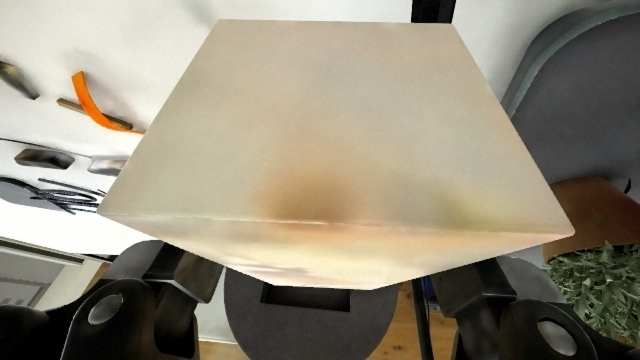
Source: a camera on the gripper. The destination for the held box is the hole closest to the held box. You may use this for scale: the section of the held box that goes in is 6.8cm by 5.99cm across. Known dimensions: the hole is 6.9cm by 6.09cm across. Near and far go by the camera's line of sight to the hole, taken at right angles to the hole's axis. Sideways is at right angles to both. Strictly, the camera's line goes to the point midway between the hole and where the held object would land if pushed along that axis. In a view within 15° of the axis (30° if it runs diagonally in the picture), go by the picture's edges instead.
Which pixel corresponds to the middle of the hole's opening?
(308, 264)

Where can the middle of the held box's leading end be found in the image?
(323, 243)

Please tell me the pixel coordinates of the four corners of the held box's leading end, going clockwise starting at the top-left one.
(285, 206), (365, 209), (371, 290), (273, 285)

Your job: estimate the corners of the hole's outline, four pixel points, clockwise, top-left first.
(276, 227), (351, 231), (350, 312), (259, 302)

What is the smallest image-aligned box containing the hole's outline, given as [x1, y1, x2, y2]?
[259, 227, 351, 312]

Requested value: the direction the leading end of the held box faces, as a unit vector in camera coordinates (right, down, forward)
[0.00, 0.51, 0.86]

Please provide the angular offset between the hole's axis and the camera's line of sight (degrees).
15.6

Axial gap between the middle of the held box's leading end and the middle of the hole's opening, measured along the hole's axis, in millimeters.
Can't tell exactly at this size: probably 8 to 28 mm. A closer look would settle it.

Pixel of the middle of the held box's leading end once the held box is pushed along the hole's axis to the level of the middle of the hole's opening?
(326, 251)

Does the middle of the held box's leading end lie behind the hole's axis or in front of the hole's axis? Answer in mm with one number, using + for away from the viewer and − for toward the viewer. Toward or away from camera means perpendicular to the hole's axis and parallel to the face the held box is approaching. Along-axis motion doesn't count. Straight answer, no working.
2.9

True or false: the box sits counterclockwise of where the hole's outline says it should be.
True.

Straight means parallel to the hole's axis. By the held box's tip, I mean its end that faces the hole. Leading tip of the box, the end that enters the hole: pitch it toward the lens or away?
Toward the lens

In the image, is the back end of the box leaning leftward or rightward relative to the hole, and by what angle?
Rightward, 3.7°

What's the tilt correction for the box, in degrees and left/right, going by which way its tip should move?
3.7° right
